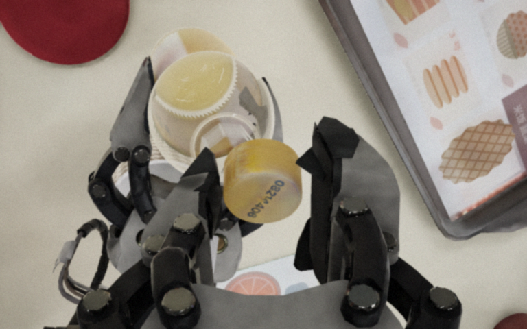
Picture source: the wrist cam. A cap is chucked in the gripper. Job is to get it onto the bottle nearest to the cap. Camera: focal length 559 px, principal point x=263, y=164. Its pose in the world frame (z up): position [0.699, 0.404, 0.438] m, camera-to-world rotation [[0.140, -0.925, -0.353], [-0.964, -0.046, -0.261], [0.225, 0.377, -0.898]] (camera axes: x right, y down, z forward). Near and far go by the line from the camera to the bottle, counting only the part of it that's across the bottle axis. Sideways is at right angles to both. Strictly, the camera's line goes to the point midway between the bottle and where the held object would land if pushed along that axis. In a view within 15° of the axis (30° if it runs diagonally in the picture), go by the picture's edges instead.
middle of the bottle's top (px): x=231, y=161
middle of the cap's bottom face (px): x=262, y=166
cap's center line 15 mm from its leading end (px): x=262, y=195
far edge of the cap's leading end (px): x=277, y=190
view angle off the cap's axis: 44°
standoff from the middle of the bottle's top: 12.6 mm
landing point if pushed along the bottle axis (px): x=255, y=154

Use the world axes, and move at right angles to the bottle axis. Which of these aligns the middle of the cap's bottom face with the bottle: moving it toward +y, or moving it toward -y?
+y

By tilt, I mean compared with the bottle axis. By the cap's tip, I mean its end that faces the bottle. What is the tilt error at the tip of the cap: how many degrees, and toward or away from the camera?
15° toward the camera

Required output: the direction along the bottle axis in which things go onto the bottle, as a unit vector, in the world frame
[0.00, 0.00, -1.00]

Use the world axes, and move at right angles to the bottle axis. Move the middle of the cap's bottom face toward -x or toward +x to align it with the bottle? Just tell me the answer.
-x

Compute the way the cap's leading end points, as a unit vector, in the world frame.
[0.38, -0.14, -0.91]

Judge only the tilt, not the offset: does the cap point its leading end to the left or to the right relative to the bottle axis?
right

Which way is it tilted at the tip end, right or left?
right
